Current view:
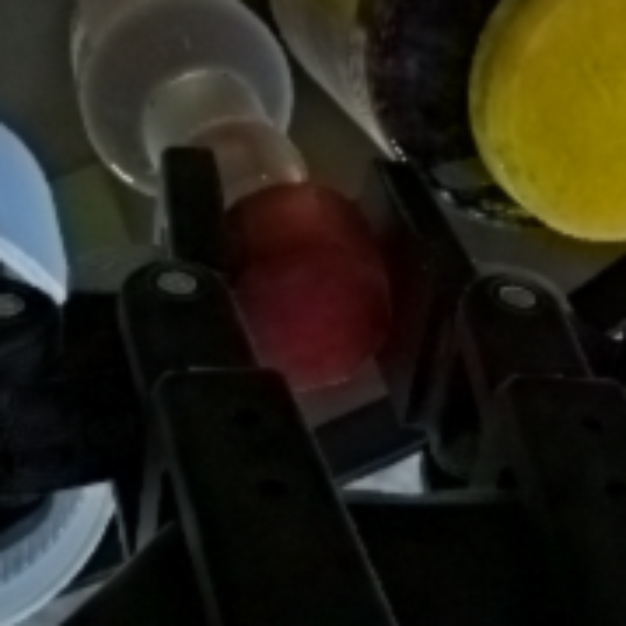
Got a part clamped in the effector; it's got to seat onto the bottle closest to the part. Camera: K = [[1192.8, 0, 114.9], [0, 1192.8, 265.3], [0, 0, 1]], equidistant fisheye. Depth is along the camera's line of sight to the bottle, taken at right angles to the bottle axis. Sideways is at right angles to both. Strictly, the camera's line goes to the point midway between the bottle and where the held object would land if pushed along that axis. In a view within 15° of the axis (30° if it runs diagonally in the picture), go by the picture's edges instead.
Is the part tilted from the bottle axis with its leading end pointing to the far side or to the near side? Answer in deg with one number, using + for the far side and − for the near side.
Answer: -11
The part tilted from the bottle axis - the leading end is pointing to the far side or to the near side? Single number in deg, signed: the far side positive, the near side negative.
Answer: -11
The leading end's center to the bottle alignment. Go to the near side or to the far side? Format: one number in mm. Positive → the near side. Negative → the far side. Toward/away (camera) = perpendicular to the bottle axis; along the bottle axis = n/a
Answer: -6.4
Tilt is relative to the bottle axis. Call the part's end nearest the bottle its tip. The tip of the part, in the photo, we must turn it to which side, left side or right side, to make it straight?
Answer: left
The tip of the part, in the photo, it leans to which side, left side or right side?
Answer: right
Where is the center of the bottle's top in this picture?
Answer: (255,228)
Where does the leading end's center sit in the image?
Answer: (288,257)
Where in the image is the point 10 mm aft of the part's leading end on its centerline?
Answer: (298,301)
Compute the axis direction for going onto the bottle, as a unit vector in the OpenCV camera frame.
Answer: [-0.07, -0.37, 0.92]
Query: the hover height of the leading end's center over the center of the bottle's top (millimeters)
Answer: 29.8 mm
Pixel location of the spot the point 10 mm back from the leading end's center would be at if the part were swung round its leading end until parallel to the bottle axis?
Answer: (303,285)
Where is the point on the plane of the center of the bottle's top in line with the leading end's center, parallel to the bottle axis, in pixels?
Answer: (251,189)
